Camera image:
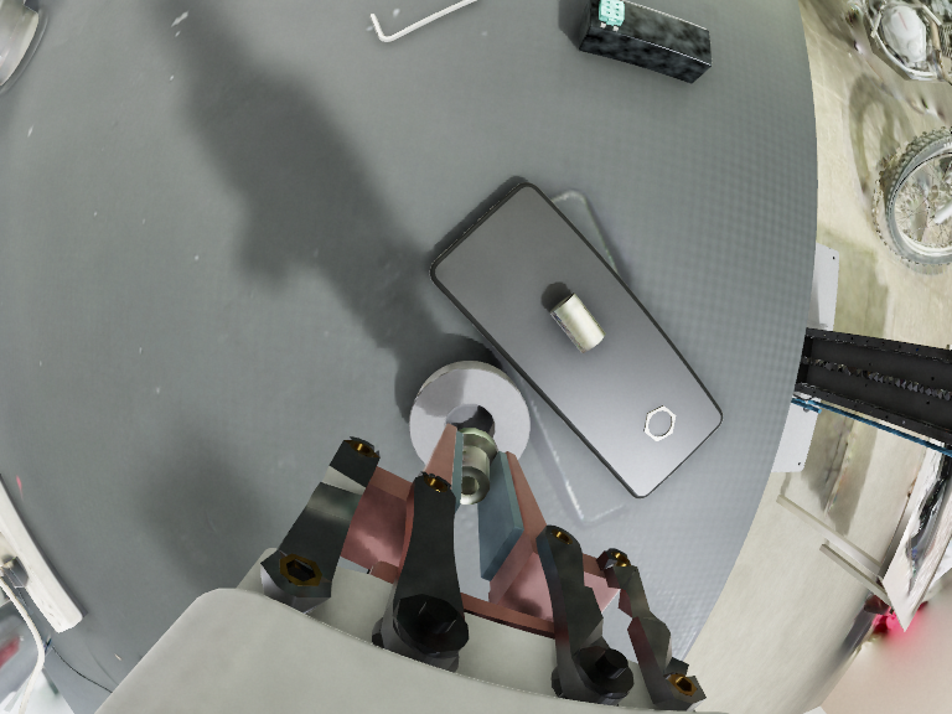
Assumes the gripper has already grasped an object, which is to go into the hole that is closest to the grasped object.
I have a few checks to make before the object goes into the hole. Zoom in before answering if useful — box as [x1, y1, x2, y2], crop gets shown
[400, 350, 530, 480]
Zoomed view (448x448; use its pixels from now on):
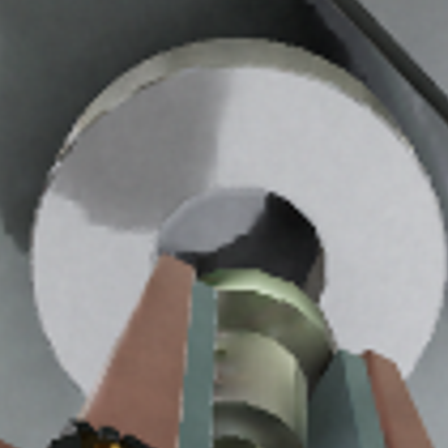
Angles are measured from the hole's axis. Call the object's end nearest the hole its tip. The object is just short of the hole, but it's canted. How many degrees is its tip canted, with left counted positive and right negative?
-3°
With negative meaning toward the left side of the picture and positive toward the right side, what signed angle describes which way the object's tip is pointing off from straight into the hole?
+3°
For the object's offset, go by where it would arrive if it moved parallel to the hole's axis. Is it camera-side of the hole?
No.
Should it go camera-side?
Yes.
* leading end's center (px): [239, 361]
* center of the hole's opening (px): [238, 270]
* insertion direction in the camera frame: [-0.02, -0.14, 0.99]
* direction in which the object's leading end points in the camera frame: [0.03, -0.19, 0.98]
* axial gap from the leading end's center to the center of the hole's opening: 31 mm
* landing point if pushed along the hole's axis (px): [237, 281]
